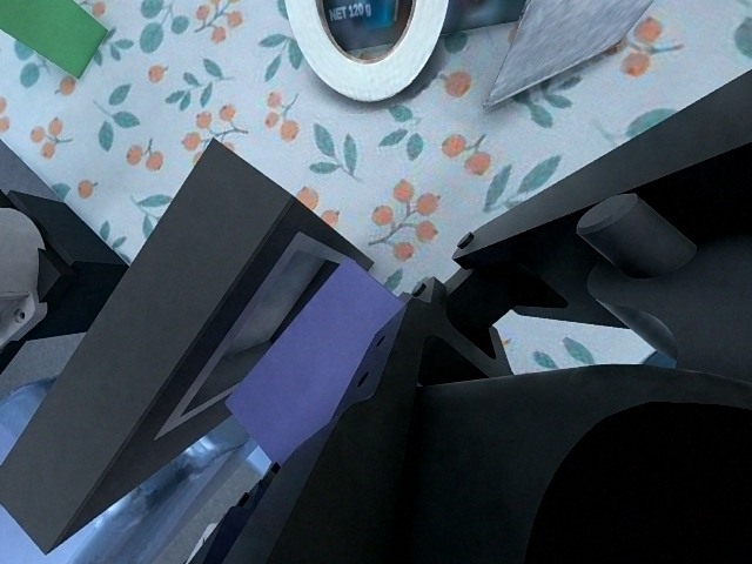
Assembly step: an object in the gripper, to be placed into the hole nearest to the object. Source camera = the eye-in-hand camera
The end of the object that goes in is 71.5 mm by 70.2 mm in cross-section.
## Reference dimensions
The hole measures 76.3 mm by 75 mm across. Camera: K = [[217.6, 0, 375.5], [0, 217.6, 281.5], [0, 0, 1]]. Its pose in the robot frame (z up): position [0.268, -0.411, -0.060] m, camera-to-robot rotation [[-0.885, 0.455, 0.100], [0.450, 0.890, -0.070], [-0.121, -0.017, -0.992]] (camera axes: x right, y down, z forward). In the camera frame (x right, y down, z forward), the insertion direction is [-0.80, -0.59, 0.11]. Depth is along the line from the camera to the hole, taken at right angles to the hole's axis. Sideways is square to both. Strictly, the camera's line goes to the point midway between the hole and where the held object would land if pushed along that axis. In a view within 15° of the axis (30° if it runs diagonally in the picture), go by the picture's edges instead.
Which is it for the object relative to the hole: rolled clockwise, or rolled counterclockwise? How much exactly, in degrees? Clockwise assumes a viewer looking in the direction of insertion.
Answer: Clockwise, 5°
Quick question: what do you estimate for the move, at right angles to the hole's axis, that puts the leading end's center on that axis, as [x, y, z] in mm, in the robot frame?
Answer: [7.1, 3.5, 2.4]
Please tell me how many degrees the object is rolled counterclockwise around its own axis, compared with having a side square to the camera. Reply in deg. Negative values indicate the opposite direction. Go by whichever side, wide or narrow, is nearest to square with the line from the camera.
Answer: 17
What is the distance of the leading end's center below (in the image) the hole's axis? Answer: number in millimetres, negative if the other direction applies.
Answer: -8
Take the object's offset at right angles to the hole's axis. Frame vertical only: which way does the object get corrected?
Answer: Toward the bottom
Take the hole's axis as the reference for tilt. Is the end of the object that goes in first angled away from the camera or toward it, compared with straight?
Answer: away
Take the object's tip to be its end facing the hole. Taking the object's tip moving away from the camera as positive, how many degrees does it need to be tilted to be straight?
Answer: -5°
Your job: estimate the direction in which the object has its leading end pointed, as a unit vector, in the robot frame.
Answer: [0.40, -0.91, -0.11]
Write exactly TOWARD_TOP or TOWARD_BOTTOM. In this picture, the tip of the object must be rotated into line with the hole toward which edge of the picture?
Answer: TOWARD_BOTTOM
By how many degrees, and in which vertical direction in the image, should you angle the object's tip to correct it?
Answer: 5° down
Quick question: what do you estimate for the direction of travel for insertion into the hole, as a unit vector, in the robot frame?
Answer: [0.45, -0.89, 0.00]
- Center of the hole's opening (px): (290, 320)
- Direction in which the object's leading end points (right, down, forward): [-0.75, -0.63, 0.21]
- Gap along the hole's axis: 15 mm
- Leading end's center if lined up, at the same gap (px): (311, 337)
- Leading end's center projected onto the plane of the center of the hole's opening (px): (300, 307)
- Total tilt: 7°
